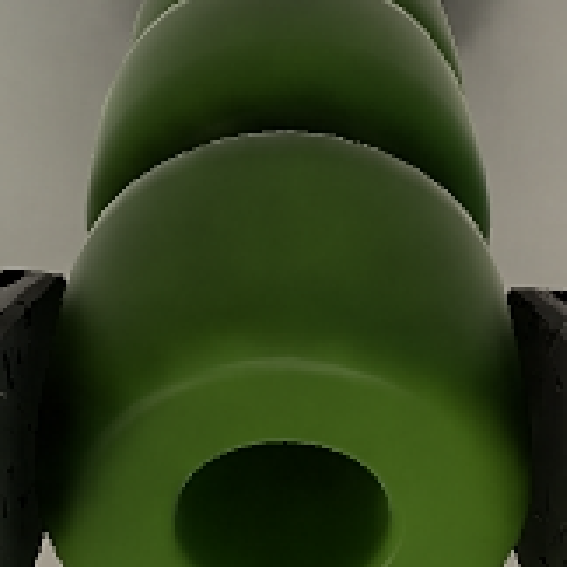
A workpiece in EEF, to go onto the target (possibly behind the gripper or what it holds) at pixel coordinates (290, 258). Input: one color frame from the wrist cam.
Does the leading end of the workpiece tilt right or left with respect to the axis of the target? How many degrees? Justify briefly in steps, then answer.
Leading end at (285, 288)
10 mm back along its center line: (284, 401)
If it were straight, that would be at (289, 386)
The difference has a component of 5.7 px left
At about 17.01 px/mm, that's 5.7 / 17.01 = 0.3 mm
Its tail end leans asin(0.3 / 10) = 2° that way, so its leading end points right
=> Right, 2°
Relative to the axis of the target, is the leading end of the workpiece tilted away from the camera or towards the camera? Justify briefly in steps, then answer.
Leading end at (285, 288)
10 mm back along its center line: (284, 401)
If it were straight, that would be at (289, 386)
The difference has a component of 14.9 px away from the camera
At about 13.92 px/mm, that's 14.9 / 13.92 = 1.1 mm
Its tail end leans asin(1.1 / 10) = 6° that way, so its leading end points towards the camera
=> Towards
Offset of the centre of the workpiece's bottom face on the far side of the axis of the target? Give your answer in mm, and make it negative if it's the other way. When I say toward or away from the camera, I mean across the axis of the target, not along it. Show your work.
Leading end at (285, 288), target at (290, 258)
Gap along the axis ≈ 2.6 mm
Pushed straight on, it lands at (284, 266)
Its miss has a component of 7.2 px away from the camera
Scale that way ≈ 12.86 px/mm
Offset = 7.2 / 12.86 = 0.6 mm
=> 0.6
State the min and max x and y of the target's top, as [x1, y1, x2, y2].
[96, 85, 485, 416]
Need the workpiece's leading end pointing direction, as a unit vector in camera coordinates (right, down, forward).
[0.00, -0.48, 0.88]
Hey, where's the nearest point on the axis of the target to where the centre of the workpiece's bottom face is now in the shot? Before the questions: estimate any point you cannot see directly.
(291, 281)
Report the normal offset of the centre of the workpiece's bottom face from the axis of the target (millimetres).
0.7 mm
